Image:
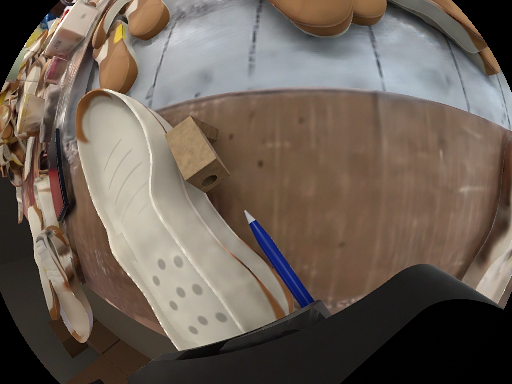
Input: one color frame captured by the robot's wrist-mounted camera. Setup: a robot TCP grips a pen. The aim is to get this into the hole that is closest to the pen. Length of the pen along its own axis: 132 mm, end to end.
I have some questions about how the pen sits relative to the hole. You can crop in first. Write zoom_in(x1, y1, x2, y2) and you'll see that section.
zoom_in(190, 160, 300, 270)
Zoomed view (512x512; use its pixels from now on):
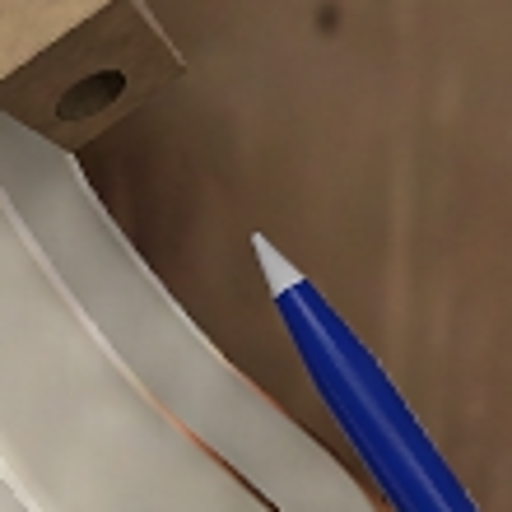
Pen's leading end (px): [255, 235]
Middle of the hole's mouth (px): [90, 96]
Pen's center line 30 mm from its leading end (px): [394, 446]
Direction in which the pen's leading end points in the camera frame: [-0.54, -0.78, 0.31]
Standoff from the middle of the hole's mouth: 25.4 mm
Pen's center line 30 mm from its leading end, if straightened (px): [394, 446]
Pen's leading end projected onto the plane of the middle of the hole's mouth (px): [153, 75]
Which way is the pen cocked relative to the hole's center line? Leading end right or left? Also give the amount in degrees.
0°
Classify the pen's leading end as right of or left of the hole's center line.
Right
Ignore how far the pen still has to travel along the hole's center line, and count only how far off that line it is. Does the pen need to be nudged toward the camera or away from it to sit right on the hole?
Toward it
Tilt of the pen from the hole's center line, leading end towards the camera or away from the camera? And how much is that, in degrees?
0°
